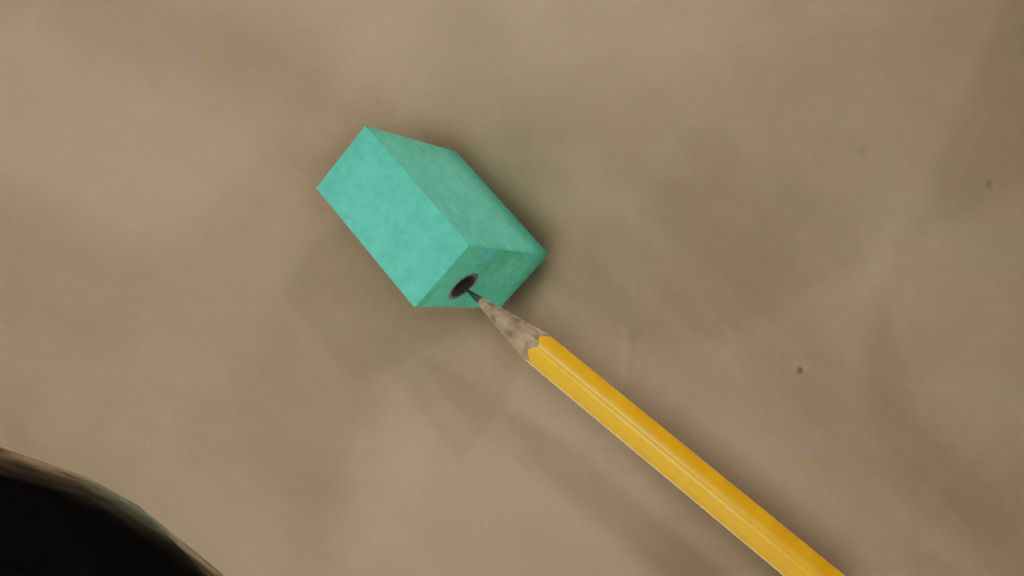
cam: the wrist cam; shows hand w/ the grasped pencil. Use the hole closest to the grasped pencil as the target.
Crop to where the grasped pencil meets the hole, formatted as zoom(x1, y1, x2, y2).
zoom(400, 250, 590, 440)
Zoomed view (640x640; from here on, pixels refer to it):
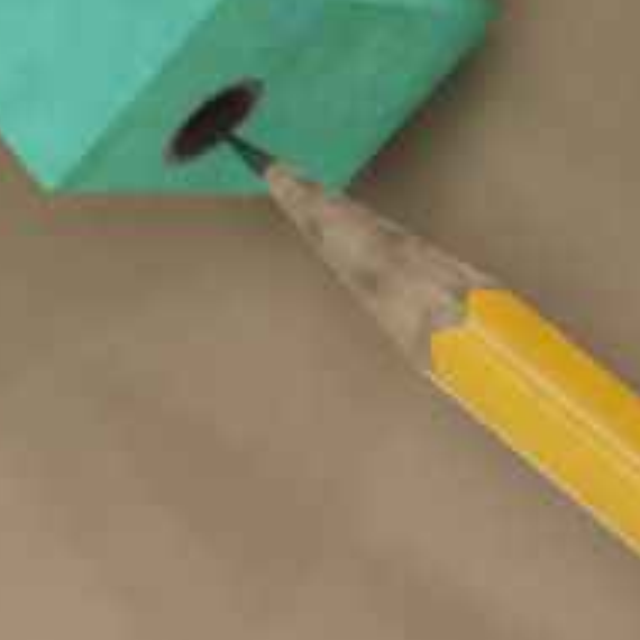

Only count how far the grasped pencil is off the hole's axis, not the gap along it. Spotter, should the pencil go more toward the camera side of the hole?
No

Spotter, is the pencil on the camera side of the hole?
Yes

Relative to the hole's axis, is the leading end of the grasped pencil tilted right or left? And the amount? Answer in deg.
9° left

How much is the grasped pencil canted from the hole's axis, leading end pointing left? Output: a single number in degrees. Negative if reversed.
9
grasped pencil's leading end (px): (227, 135)
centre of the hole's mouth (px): (213, 121)
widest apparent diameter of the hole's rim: 101 px
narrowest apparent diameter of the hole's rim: 37 px
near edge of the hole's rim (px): (201, 107)
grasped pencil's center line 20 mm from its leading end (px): (466, 332)
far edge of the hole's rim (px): (225, 135)
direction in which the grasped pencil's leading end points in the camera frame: [-0.73, -0.59, 0.35]
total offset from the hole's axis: 2 mm
